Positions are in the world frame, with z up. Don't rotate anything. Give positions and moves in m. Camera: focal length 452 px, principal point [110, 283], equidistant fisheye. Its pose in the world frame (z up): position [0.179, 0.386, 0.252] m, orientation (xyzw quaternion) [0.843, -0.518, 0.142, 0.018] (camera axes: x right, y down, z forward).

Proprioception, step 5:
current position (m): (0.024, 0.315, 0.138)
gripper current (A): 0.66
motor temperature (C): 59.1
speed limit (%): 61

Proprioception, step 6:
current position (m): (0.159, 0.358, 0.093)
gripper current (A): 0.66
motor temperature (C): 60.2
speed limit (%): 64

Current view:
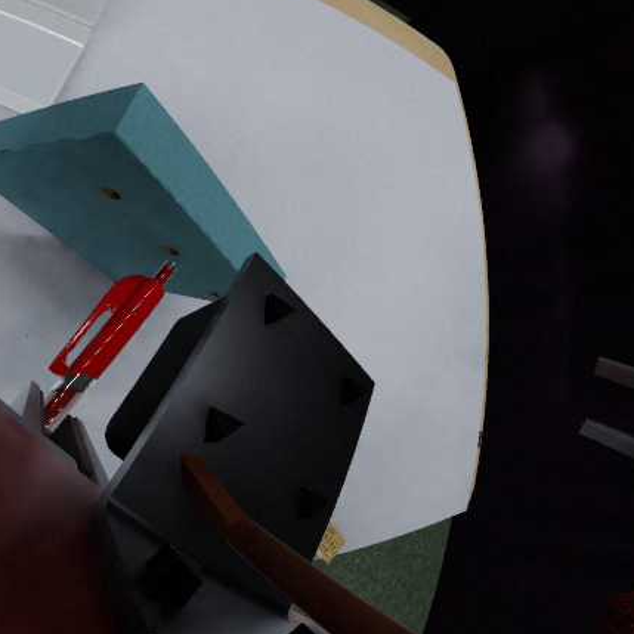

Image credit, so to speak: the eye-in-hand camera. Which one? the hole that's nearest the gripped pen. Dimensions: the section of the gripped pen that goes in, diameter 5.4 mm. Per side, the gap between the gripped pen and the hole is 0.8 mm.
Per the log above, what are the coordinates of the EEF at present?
(0.159, 0.358, 0.093)
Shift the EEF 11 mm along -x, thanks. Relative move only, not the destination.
(-0.011, 0.000, 0.000)
